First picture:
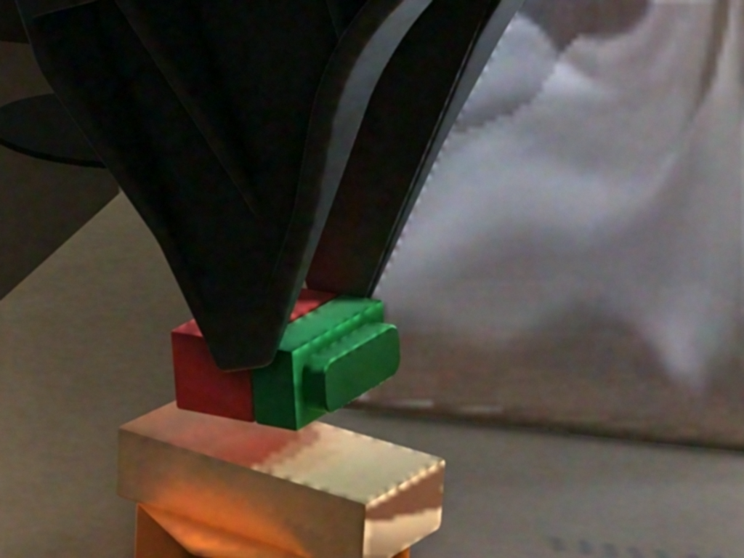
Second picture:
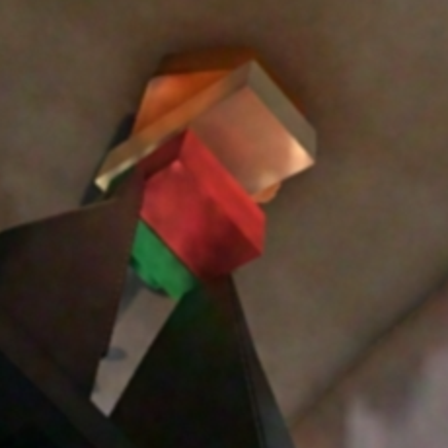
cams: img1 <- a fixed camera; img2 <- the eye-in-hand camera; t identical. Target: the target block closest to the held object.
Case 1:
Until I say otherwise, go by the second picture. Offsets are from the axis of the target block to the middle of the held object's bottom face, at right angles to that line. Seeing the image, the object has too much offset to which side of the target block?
The left
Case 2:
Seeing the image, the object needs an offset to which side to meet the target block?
The right
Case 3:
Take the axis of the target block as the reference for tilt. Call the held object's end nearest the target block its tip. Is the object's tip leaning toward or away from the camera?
It's leaning away from the camera.
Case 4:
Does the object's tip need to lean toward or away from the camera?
It needs to lean toward the camera.
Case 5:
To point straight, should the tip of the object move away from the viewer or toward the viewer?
toward
